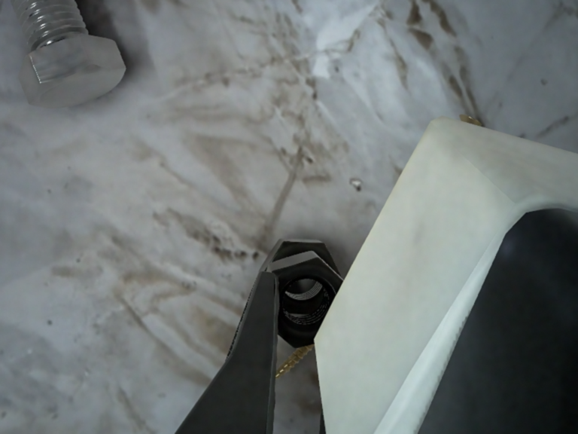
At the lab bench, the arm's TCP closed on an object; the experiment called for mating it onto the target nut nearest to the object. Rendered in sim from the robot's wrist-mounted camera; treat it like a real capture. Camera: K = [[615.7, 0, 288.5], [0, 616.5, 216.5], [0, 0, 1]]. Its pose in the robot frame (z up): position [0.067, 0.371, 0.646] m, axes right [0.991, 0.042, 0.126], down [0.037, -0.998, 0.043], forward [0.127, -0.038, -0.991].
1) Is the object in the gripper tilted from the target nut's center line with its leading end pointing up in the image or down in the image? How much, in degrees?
Up, 4°

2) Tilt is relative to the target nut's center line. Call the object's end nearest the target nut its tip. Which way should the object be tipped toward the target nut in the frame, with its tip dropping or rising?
dropping

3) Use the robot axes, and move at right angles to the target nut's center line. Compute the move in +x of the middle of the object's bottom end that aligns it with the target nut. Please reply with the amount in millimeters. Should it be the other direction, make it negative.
2.0

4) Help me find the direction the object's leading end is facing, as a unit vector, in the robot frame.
[0.01, 0.07, -1.00]

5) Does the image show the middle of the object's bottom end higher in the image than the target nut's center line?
No

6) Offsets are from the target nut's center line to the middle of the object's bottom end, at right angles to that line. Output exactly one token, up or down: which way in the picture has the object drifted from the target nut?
down

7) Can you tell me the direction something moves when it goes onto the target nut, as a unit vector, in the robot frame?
[0.00, 0.00, -1.00]
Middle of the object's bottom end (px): (300, 293)
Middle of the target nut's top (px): (302, 278)
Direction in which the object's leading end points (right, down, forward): [-0.12, -0.11, 0.99]
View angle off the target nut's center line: 12°
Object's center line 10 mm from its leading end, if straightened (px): (306, 299)
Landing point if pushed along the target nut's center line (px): (295, 286)
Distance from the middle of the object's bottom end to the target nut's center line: 3.1 mm
